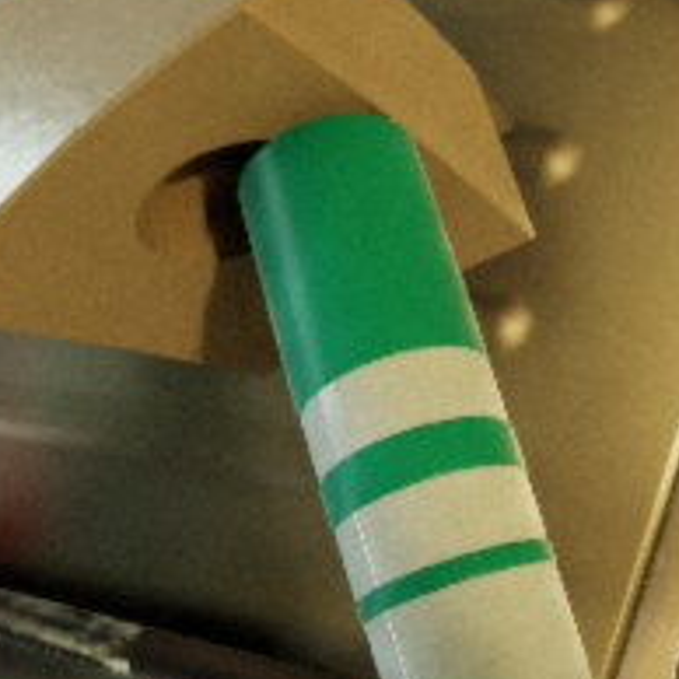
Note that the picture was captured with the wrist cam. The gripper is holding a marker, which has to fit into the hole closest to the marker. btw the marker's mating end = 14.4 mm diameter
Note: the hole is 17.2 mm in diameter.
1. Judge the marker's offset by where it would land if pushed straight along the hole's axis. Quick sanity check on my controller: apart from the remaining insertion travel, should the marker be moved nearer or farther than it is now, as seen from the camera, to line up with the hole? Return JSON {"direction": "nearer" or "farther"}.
{"direction": "farther"}
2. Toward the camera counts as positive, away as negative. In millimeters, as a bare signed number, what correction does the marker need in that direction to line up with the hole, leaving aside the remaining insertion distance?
-2
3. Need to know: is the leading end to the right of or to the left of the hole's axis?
Right
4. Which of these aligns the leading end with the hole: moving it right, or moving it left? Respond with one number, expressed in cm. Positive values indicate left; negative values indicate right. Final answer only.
0.8
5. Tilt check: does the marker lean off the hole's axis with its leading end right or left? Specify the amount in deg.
1° left
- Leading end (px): [326, 167]
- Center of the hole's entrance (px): [238, 204]
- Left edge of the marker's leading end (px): [238, 194]
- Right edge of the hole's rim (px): [340, 175]
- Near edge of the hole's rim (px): [218, 147]
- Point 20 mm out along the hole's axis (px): [289, 409]
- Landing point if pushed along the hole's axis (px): [325, 165]
